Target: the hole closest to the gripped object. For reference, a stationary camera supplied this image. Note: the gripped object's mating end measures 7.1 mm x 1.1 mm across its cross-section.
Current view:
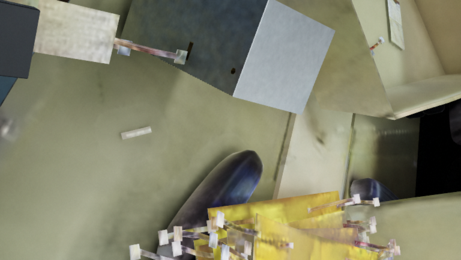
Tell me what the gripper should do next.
Swing the gripped object's tail end 4° up in the image, pivoting on its leading end. Shift the gripped object 4 mm up in the image. Then guide it straight in.

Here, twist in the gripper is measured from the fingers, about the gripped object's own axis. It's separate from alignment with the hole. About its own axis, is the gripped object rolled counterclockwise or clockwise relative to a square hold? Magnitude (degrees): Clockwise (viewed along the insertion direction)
Hard to tell from this view: somewhere between 5° clockwise and 25° counterclockwise. I'd look again from closer, or from another side.
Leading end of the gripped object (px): x=185, y=58
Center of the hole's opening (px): x=188, y=51
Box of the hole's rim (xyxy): [184, 42, 193, 60]
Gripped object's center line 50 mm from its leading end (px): x=97, y=39
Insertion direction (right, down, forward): [0.72, 0.14, 0.68]
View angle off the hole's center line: 54°
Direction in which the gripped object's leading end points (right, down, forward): [0.74, 0.07, 0.67]

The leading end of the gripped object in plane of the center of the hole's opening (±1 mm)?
Yes
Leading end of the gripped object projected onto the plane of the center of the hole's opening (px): x=186, y=58
